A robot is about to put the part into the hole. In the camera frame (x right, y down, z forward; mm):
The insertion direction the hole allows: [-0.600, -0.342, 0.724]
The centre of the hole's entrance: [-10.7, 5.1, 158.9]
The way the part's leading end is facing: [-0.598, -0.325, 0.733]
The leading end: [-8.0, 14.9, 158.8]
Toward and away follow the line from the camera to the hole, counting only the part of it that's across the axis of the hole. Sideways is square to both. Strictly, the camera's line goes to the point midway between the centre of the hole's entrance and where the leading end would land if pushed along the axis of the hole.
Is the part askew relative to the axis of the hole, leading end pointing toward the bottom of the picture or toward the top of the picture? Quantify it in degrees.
Down, 1°
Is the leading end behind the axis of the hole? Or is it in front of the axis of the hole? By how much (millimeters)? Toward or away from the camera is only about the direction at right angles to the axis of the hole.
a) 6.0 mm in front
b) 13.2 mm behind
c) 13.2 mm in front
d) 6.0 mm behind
d
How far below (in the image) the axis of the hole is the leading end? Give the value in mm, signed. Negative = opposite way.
6.4
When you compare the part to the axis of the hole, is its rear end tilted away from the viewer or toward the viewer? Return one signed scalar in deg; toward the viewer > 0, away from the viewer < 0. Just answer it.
1
